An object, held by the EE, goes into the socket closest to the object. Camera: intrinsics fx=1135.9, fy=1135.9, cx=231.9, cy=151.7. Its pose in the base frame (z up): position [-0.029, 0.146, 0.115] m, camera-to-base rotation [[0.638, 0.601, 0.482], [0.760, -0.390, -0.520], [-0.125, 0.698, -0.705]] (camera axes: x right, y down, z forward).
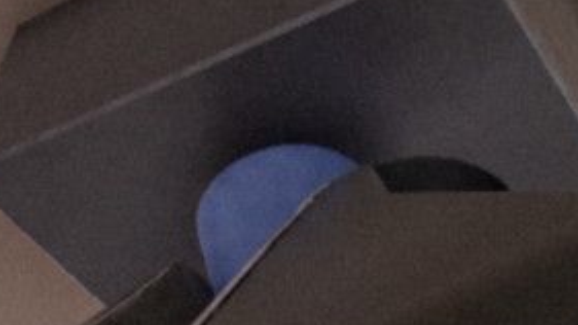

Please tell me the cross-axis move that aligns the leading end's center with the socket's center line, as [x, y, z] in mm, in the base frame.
[13.2, 9.2, 0.0]

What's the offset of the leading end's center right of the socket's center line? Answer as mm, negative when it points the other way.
-15.4

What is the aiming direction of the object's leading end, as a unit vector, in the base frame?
[-0.04, -0.26, -0.97]

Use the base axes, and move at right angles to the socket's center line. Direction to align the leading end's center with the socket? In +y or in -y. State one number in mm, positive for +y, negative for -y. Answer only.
9.2

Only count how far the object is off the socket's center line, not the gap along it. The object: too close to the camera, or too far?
Too close

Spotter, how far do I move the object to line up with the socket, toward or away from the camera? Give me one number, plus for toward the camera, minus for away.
-4.8 mm

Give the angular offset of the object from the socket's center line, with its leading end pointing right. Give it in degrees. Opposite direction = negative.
-13

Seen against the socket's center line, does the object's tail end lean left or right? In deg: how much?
13 degrees right

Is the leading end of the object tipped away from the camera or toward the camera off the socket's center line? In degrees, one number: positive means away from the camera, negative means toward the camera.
7

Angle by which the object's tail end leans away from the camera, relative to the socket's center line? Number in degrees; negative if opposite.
-7

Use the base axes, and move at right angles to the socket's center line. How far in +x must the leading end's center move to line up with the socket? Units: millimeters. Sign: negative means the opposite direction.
13.2

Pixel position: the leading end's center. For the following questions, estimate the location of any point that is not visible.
(287,215)

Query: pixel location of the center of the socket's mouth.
(426,222)

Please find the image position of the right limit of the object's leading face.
(376,208)

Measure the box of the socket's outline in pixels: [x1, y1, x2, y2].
[333, 157, 522, 281]

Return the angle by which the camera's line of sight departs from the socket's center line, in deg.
48

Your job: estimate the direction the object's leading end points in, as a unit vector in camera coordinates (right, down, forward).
[-0.10, -0.60, 0.79]

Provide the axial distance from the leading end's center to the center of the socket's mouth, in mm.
4.7

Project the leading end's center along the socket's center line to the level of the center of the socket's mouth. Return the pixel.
(290,184)
